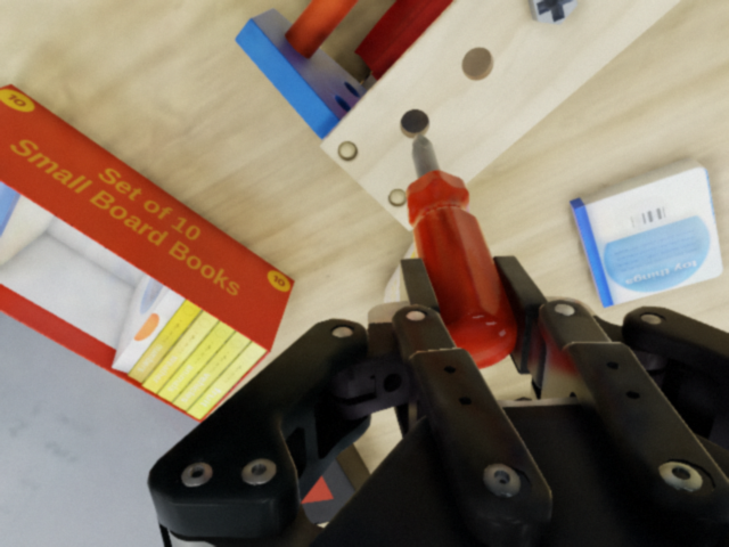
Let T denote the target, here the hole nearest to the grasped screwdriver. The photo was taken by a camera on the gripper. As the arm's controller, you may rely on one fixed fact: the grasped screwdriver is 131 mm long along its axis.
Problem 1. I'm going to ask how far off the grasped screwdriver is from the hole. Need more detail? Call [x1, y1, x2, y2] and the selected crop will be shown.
[350, 70, 470, 190]
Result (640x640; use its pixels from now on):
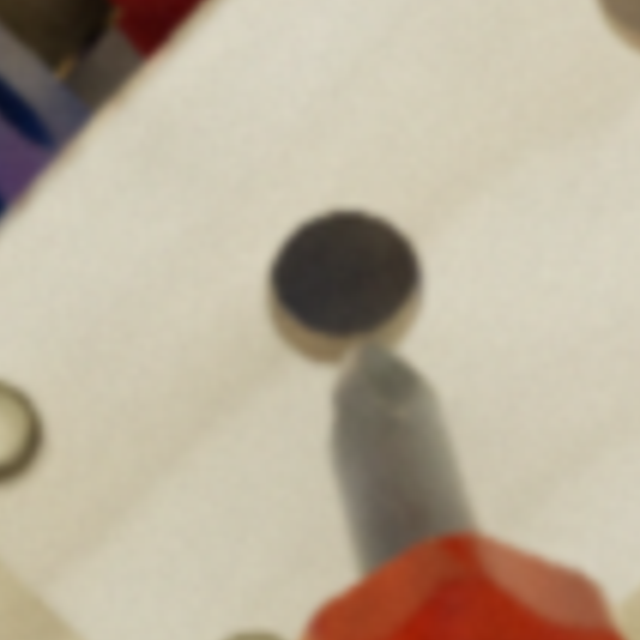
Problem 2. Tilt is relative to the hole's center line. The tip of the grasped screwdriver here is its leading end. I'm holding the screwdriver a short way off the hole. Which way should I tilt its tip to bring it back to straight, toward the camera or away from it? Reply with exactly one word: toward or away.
away
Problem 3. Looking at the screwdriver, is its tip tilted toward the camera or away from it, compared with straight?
toward
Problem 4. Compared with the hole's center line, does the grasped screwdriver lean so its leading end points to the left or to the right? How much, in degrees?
left, 6°
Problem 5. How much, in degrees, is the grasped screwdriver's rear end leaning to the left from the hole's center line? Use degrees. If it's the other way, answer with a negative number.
-6
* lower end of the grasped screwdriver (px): [366, 361]
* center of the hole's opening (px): [345, 289]
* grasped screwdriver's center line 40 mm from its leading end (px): [430, 592]
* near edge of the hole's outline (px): [342, 211]
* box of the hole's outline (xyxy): [268, 211, 423, 365]
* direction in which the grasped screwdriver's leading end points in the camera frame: [-0.04, -0.65, 0.76]
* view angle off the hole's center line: 16°
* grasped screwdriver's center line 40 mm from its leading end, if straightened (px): [373, 522]
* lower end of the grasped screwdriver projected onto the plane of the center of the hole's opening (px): [362, 289]
